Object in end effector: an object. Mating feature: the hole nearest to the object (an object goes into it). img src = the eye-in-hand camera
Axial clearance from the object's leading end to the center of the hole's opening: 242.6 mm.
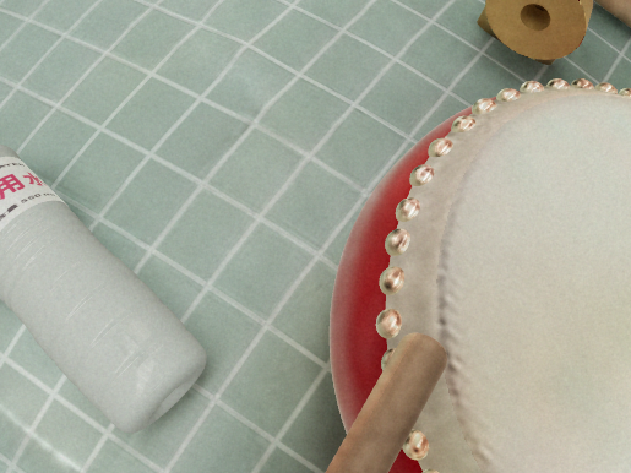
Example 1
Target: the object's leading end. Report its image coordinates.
(429, 341)
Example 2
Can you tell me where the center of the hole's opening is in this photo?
(535, 17)
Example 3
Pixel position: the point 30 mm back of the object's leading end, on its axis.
(381, 428)
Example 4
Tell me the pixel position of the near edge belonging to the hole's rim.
(540, 5)
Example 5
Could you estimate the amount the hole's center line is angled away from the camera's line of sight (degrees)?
25°
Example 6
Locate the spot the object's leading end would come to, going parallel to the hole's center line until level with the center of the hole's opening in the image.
(562, 20)
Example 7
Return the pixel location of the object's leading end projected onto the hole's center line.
(381, 330)
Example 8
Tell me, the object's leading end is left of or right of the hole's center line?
Right
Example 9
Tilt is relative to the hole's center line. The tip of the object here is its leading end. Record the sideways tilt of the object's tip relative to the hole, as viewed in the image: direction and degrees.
Right, 4°
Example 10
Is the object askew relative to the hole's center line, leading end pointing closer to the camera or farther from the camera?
Closer
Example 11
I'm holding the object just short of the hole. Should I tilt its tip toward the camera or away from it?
Away from the camera.
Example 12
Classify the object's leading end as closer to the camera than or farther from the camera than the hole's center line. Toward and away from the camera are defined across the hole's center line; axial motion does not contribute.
Closer
